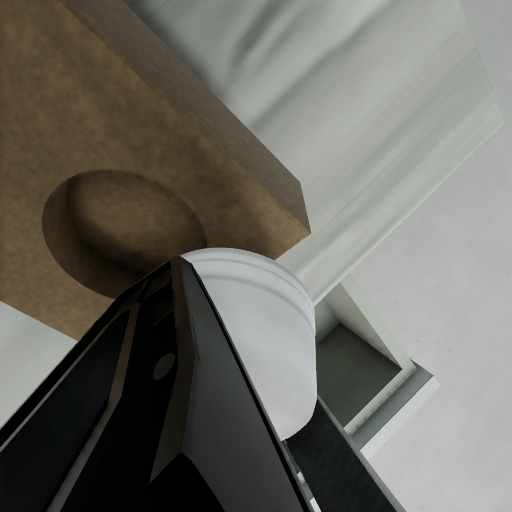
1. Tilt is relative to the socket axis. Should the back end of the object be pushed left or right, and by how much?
Right, 5°
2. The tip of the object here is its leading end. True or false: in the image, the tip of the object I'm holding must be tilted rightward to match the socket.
False
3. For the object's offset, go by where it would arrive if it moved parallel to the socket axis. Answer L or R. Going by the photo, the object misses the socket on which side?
R
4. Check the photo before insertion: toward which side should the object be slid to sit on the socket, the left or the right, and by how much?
The left, 24.5 mm
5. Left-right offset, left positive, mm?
-24.5 mm
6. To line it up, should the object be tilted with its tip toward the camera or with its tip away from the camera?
Tilt it 6° with its tip away from the camera.
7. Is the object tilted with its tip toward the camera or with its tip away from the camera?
It's tilted 6° with its tip toward the camera.
